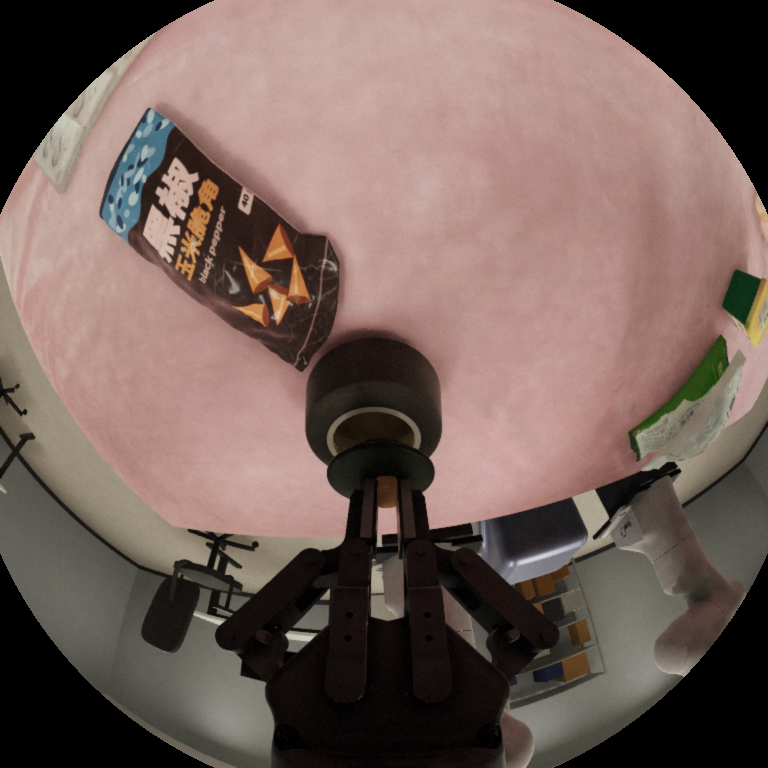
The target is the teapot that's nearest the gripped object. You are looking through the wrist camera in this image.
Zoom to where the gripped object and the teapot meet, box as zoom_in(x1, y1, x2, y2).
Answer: zoom_in(290, 380, 450, 540)
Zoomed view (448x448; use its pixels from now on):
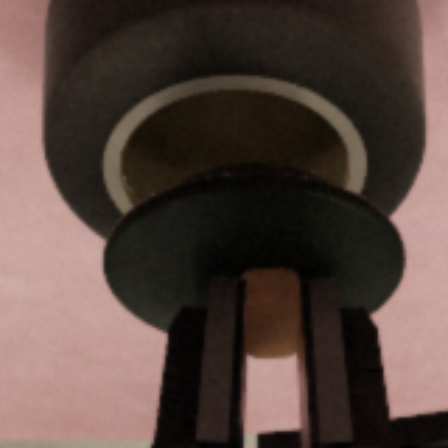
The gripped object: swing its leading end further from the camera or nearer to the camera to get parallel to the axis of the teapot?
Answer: further
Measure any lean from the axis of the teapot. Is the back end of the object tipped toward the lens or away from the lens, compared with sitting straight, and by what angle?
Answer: Away from the lens, 3°
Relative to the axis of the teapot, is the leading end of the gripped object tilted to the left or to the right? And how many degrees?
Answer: 1 degree right
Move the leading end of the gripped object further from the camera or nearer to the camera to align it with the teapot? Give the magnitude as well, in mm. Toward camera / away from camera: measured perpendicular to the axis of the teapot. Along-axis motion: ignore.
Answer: 0.8 mm nearer
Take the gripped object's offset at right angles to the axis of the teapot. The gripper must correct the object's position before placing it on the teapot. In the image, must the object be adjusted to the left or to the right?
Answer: To the left
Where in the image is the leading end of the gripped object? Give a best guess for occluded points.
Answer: (253, 226)
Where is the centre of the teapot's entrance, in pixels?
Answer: (235, 177)
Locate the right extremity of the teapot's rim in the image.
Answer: (350, 173)
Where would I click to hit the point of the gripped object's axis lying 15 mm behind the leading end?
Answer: (254, 286)
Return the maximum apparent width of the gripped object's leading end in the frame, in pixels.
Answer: 201
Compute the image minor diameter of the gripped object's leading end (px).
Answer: 120
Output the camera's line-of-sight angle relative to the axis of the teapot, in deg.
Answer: 47
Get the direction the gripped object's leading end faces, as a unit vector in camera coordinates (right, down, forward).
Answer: [-0.02, -0.62, 0.79]
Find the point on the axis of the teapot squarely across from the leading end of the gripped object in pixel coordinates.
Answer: (235, 224)
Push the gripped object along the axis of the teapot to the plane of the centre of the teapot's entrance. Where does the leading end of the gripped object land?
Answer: (251, 179)
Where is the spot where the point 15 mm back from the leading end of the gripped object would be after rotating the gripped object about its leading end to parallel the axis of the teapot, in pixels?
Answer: (255, 284)
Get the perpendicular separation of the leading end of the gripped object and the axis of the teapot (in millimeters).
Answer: 3.8
